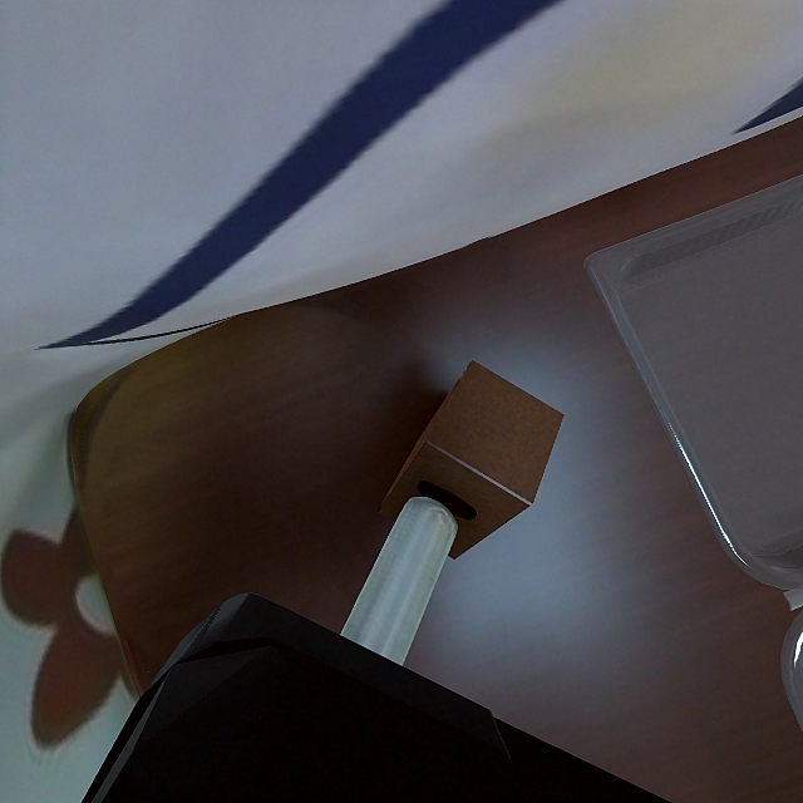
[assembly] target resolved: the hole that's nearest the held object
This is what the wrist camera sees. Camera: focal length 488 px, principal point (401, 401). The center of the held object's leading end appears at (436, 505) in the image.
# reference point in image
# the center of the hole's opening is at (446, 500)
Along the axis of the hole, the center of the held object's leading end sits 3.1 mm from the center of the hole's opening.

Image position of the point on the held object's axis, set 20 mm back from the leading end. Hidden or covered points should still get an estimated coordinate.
(416, 548)
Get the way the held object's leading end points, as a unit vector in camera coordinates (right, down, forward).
[0.34, -0.41, 0.85]
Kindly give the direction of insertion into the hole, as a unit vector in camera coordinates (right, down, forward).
[0.44, -0.68, 0.58]
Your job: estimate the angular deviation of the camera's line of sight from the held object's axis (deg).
40
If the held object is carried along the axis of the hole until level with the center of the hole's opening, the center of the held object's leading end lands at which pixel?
(440, 497)
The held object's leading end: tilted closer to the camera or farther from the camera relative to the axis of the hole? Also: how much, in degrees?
23 degrees farther
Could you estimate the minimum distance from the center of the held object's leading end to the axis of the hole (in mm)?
1.9
